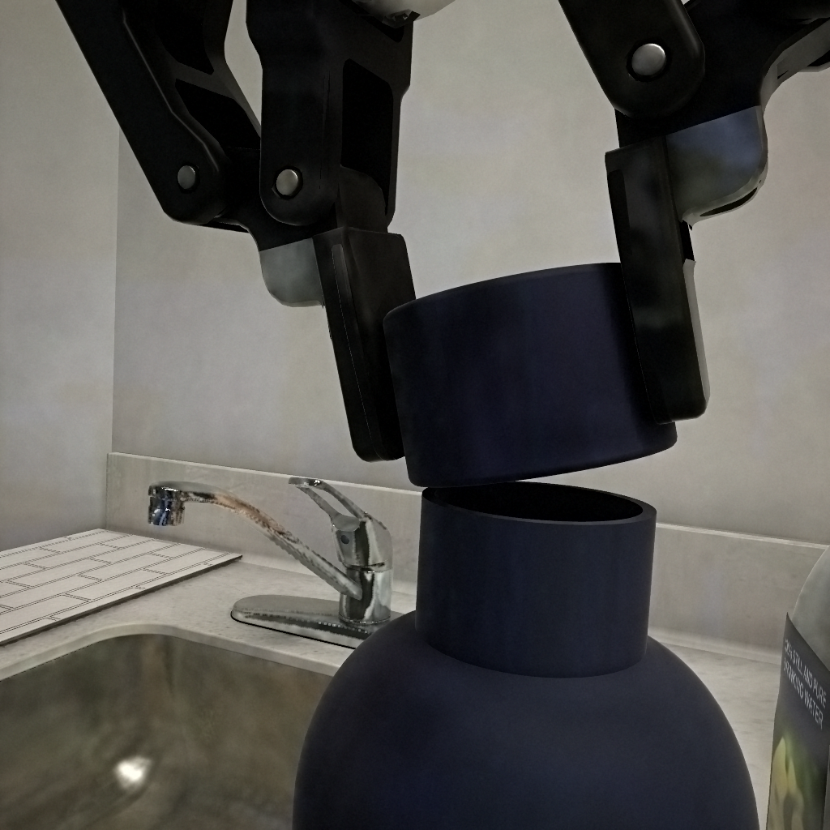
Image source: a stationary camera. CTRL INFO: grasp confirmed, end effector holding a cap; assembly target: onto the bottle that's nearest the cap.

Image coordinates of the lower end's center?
(540, 463)

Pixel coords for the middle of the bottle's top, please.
(536, 499)

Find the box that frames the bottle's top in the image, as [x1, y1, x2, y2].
[420, 480, 656, 524]

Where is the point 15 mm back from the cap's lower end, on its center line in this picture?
(524, 371)

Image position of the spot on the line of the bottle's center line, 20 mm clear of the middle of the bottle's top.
(544, 373)

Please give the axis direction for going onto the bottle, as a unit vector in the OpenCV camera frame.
[-0.05, 1.00, 0.07]

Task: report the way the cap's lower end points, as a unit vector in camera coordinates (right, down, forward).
[0.17, 0.99, 0.00]

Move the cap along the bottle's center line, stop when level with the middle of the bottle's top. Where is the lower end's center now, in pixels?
(538, 497)

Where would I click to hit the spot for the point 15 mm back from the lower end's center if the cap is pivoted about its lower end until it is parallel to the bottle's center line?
(546, 369)

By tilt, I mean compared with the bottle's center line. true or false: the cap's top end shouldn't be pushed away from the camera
true

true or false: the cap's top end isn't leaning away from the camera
false

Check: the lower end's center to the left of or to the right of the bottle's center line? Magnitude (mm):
0.2 mm right

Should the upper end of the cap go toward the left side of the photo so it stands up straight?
No

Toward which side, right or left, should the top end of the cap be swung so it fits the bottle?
right

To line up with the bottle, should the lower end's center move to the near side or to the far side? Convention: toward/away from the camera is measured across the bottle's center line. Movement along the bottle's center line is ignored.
near side

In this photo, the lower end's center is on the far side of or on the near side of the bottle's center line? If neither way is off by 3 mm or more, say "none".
none
